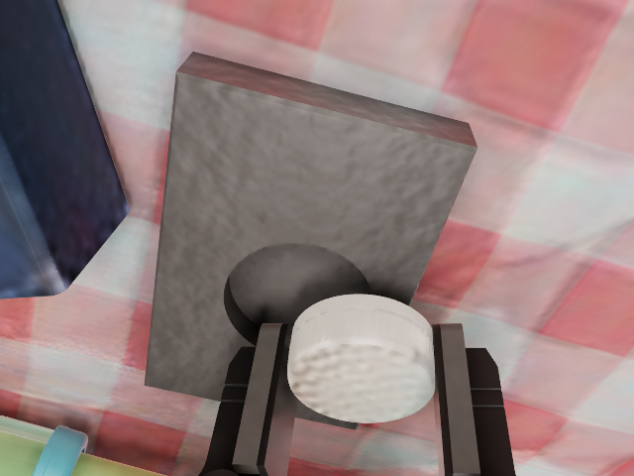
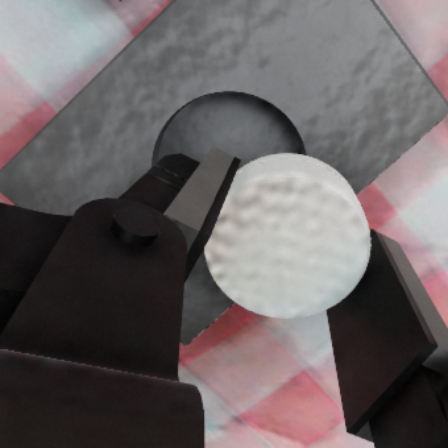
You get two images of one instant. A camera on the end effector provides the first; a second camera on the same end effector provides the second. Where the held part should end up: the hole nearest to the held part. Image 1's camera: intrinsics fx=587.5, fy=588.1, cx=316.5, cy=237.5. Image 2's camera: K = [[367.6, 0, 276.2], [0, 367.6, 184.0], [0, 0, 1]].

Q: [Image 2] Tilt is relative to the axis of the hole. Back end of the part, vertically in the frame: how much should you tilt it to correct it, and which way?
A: 7.0°, up
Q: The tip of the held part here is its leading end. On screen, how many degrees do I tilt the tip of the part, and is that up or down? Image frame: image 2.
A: 7.0°, down
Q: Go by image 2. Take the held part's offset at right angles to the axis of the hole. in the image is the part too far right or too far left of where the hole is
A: too far right
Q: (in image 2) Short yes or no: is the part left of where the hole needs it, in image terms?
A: No
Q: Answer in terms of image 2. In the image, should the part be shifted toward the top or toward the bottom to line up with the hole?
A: Toward the top
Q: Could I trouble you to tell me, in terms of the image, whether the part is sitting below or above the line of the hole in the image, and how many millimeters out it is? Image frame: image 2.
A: Below, 11.4 mm
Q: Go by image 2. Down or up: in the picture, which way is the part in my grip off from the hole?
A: down
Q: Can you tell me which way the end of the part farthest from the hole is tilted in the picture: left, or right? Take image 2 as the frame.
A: Left
